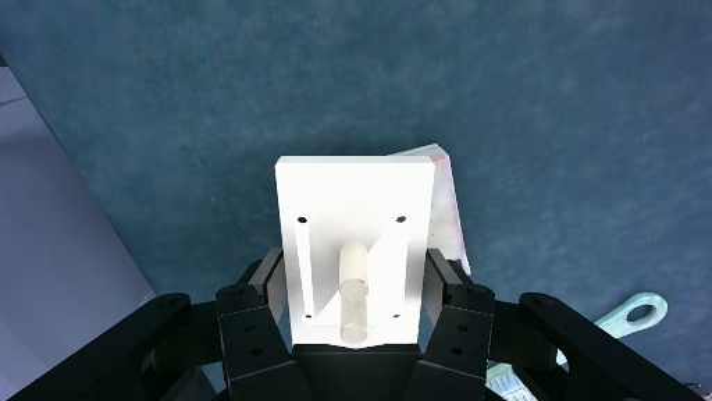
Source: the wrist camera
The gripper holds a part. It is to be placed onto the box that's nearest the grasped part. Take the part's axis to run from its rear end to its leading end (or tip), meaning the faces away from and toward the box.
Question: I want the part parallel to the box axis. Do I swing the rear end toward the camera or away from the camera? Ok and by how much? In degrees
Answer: Away, 1 degree
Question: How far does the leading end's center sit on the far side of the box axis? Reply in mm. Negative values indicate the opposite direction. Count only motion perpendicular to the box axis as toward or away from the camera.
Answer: -6
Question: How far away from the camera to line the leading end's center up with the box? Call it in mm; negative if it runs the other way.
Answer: 6
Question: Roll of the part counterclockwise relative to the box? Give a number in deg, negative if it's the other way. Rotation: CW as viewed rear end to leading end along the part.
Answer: -16
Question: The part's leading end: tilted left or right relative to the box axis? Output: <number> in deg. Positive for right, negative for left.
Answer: 1
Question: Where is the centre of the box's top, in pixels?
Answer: (412, 232)
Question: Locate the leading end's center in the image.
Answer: (354, 260)
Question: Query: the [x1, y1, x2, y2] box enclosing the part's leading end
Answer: [279, 155, 429, 341]
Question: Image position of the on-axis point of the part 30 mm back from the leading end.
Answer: (355, 306)
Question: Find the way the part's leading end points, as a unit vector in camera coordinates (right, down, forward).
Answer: [-0.01, -0.41, 0.91]
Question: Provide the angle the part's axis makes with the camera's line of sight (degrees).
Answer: 34 degrees
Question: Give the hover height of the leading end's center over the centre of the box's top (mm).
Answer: 25 mm
